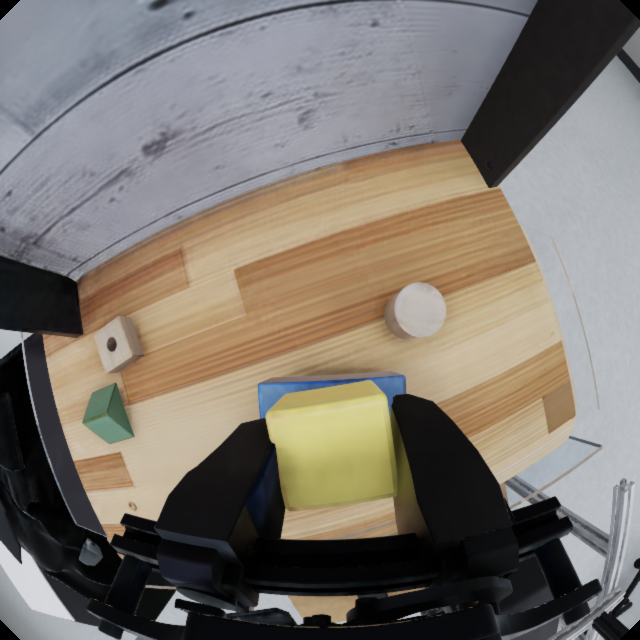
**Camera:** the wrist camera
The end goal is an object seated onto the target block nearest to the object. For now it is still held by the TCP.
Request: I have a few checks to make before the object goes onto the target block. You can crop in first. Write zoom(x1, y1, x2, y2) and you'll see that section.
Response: zoom(220, 300, 530, 610)
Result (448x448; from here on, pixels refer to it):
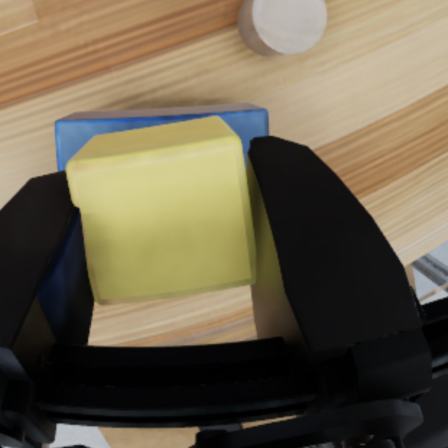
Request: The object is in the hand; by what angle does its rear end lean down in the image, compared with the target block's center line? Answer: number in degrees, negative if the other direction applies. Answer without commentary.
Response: 1
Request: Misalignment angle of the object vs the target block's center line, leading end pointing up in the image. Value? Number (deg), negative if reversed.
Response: 1
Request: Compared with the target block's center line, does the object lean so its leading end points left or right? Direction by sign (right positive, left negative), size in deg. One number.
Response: 1
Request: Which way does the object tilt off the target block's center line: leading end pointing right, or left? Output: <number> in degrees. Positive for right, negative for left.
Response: 1
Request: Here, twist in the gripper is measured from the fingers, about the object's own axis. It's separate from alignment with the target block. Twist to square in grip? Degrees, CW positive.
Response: +7°
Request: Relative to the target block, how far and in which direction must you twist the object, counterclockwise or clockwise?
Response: Twist it 6° clockwise.
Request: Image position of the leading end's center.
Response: (165, 184)
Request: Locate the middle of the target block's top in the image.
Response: (163, 166)
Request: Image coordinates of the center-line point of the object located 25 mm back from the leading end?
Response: (165, 221)
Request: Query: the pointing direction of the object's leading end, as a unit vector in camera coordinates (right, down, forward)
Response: [0.05, 0.08, 1.00]
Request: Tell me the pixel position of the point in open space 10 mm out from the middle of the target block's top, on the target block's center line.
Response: (163, 175)
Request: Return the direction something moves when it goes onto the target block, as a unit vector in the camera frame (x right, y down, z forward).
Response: [0.04, 0.10, 0.99]
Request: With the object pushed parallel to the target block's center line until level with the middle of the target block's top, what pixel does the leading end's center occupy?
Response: (165, 168)
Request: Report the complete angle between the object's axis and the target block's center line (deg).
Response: 1 degree
